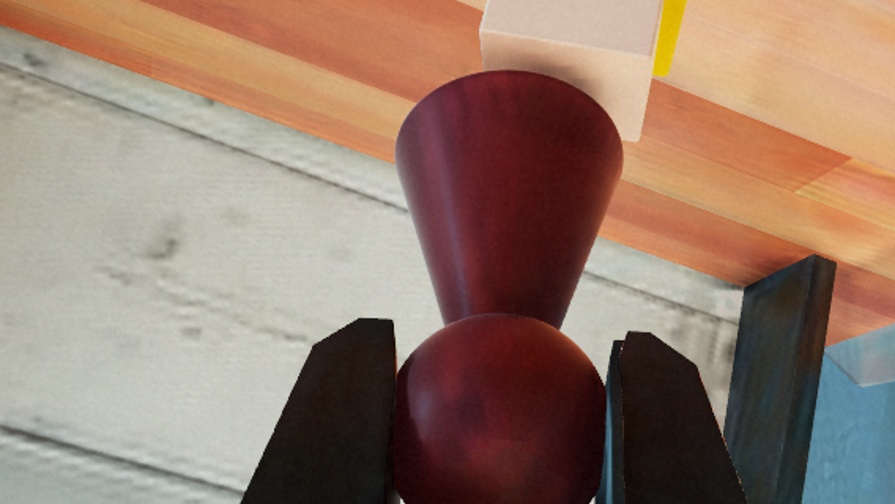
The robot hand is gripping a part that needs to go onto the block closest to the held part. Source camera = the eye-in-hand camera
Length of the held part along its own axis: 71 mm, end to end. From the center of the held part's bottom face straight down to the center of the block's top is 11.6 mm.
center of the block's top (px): [563, 90]
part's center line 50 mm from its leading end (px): [501, 398]
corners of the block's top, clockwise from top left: [477, 29], [653, 58], [639, 144], [487, 118]
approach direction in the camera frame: [0.22, -0.89, 0.39]
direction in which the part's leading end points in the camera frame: [0.03, -0.72, 0.69]
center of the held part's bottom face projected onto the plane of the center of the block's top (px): [523, 99]
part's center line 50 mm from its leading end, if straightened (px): [438, 437]
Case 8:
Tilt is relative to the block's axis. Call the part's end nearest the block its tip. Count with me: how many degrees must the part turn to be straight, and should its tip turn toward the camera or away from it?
21 degrees, toward the camera.
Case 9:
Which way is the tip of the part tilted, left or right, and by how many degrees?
Left, 9 degrees
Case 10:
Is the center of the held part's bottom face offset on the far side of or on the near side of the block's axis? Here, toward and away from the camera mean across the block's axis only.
far side
